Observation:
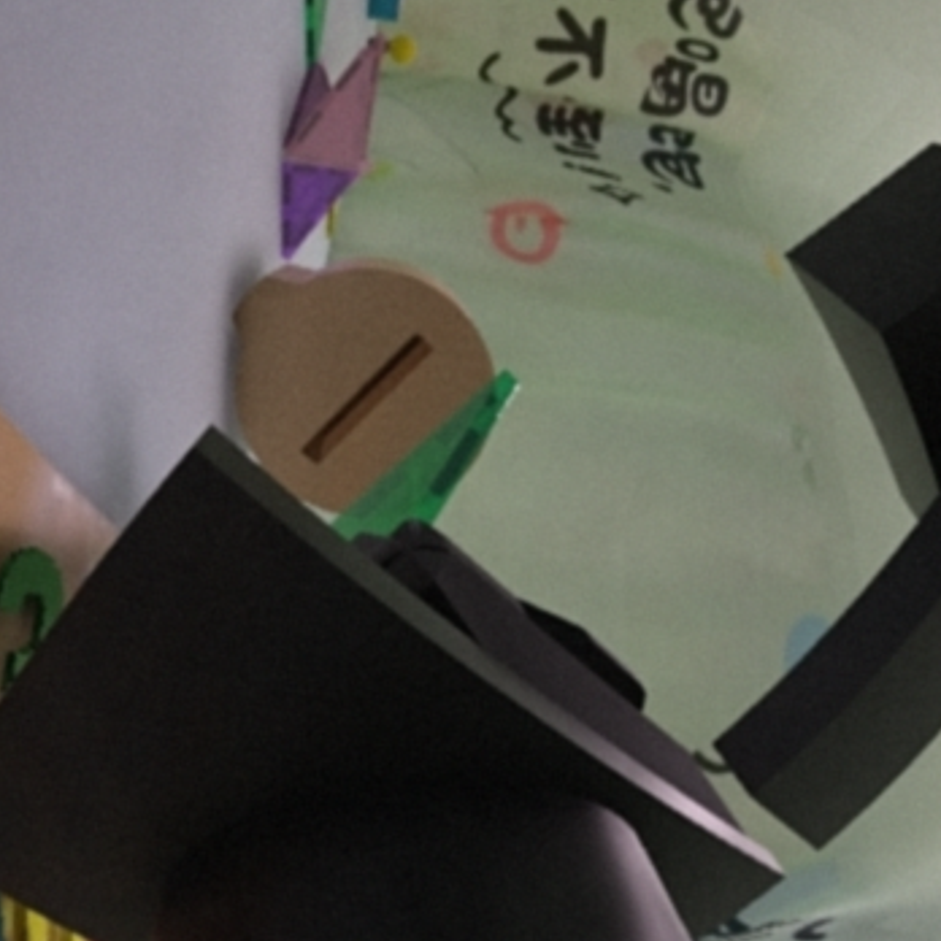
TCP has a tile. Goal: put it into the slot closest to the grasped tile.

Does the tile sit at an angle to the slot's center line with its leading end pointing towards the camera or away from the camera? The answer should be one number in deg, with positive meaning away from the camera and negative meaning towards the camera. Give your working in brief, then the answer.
Leading end at (418, 456)
30 mm back along its center line: (418, 509)
If it were straight, that would be at (423, 505)
The difference has a component of 4.6 px away from the camera
At about 3.62 px/mm, that's 4.6 / 3.62 = 1.3 mm
Its back end leans asin(1.3 / 30) = 2° that way, so its leading end points towards the camera
So: -2

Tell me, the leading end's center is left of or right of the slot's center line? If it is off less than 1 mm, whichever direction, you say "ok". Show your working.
Leading end at (418, 456), slot at (364, 401)
Gap along the axis ≈ 95.5 mm
Pushed straight in, it lands at (411, 368)
Its miss has a component of 45.3 px right
Scale that way ≈ 2.28 px/mm
Offset = 45.3 / 2.28 = 19.9 mm
So: Right

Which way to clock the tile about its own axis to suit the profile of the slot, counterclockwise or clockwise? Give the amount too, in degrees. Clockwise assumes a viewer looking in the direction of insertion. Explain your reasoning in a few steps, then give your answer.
Across its leading end, its midline runs from (337, 527) to (510, 375)
Matched to the slot, that would run from (338, 528) to (509, 374)
So it's rolled about 1° clockwise
So: Counterclockwise, 1 deg

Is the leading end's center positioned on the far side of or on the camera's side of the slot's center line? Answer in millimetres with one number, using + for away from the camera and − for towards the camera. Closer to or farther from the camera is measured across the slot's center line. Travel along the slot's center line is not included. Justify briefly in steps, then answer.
Leading end at (418, 456), slot at (364, 401)
Gap along the axis ≈ 95.5 mm
Pushed straight in, it lands at (411, 368)
Its miss has a component of 35.5 px towards the camera
Scale that way ≈ 2.17 px/mm
Offset = 35.5 / 2.17 = 16.4 mm
So: -16.4

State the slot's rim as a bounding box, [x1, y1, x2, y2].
[299, 332, 434, 465]

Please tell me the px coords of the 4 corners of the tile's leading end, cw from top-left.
(331, 521), (503, 368), (516, 382), (344, 532)

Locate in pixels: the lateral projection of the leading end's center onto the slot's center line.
(348, 503)
